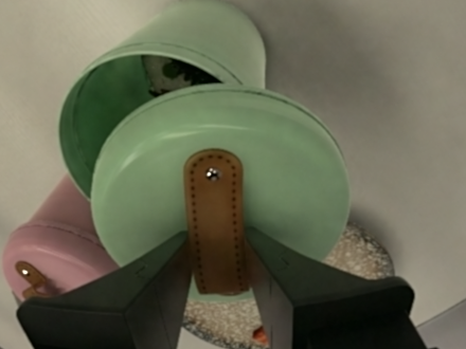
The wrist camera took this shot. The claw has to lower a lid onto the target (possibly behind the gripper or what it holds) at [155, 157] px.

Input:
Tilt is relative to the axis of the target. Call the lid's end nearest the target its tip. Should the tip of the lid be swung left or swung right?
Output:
It should be swung right.
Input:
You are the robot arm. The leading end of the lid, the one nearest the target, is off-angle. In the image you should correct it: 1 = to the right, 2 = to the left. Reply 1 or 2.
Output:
1
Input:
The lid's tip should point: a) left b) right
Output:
b
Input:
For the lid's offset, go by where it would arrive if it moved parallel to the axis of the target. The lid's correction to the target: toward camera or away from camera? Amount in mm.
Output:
Toward camera, 2.1 mm.
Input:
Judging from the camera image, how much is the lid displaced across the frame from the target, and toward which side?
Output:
34.3 mm toward the right
